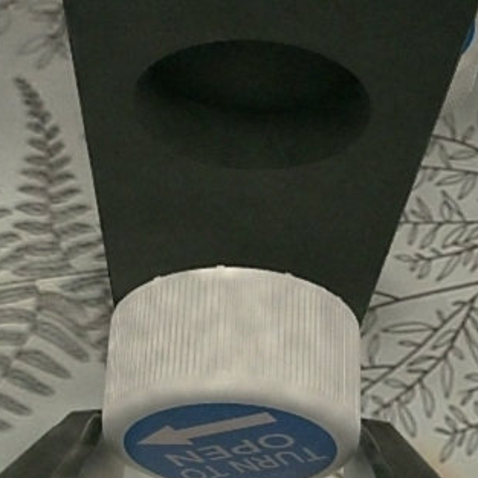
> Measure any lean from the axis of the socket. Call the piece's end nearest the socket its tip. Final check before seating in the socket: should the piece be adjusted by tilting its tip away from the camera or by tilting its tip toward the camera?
It should be adjusted by tilting its tip 8° toward the camera.
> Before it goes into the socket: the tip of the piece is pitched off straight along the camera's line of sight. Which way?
Away from the lens
